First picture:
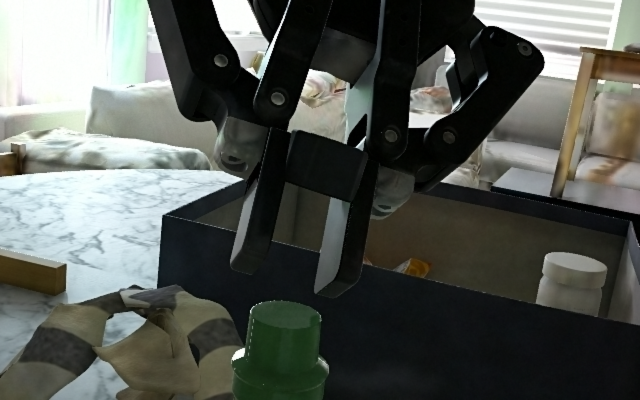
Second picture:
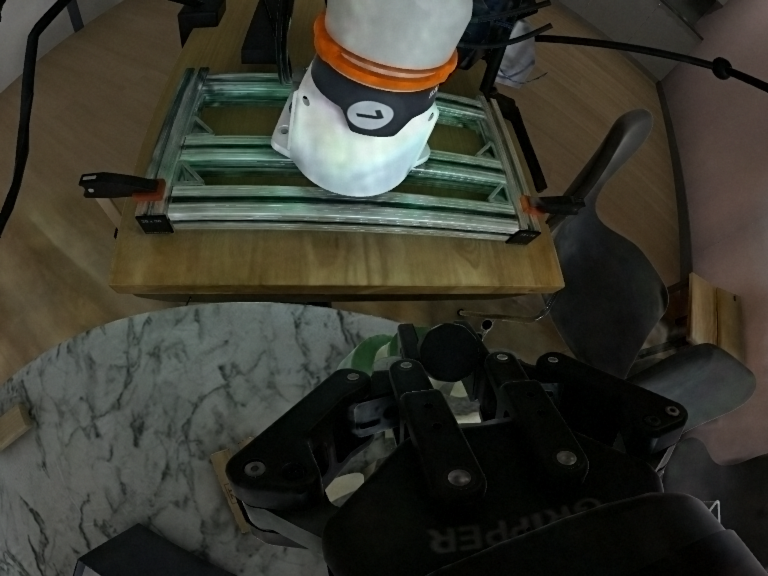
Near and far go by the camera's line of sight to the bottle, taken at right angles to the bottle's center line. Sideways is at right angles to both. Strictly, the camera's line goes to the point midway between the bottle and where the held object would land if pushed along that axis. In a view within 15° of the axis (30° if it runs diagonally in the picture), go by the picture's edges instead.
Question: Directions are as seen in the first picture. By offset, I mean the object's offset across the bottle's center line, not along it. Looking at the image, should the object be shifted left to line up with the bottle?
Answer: Yes

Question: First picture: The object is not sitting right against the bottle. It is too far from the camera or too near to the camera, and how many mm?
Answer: Too far from the camera, by 10 mm.

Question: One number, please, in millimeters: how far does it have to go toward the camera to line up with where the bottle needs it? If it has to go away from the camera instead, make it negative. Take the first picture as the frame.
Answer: +10 mm

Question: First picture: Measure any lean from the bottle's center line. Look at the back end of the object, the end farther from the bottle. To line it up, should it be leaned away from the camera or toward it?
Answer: Toward it

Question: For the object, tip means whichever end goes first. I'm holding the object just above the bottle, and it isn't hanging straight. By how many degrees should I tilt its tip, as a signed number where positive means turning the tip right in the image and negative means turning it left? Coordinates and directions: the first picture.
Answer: 12°

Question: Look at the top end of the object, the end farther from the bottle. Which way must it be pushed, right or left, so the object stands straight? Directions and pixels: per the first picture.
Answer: Left

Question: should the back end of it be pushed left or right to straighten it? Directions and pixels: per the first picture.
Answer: left
